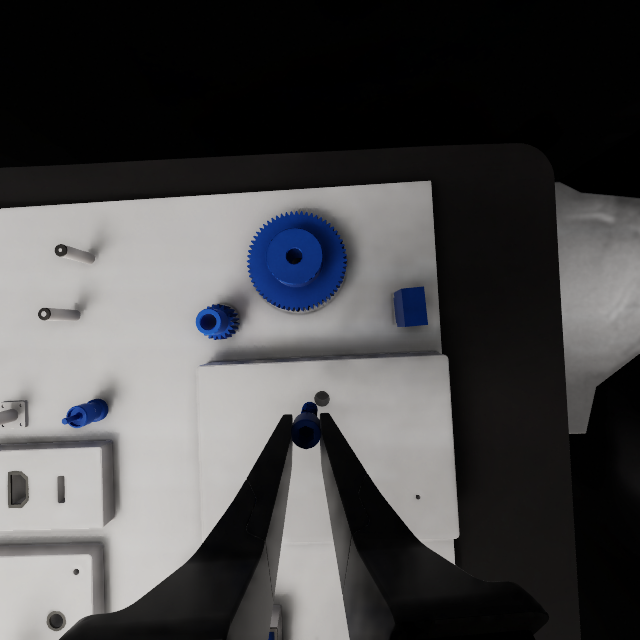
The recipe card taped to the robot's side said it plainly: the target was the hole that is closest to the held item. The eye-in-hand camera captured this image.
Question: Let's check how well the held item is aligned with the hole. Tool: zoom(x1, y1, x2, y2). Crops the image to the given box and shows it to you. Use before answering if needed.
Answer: zoom(270, 340, 370, 440)
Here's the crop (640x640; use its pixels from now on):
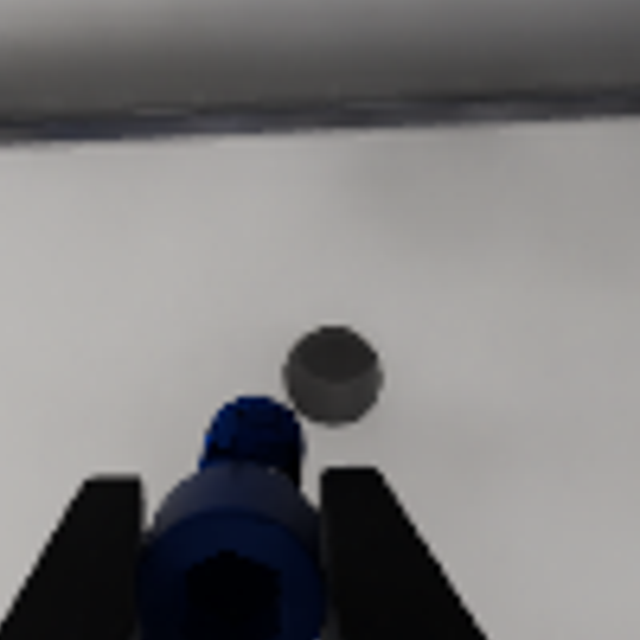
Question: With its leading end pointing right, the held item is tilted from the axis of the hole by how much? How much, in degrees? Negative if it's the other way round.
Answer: -0.9
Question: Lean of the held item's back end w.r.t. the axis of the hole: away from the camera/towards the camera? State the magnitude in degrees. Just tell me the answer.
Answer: Away, 3.5°
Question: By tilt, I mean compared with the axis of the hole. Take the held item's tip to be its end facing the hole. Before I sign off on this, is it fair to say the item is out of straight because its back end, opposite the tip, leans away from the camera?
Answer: Yes
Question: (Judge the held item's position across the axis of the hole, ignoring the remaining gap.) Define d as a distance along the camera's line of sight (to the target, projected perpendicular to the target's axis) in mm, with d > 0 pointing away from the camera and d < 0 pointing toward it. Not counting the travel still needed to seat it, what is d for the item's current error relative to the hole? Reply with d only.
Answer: 2
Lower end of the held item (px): (255, 441)
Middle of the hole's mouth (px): (333, 376)
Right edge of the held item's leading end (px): (305, 449)
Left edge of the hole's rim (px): (285, 368)
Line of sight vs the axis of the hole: 15.5°
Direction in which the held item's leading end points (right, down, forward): [0.02, -0.03, 1.00]
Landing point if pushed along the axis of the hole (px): (268, 384)
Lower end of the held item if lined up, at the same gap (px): (328, 432)
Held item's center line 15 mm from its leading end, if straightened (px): (241, 506)
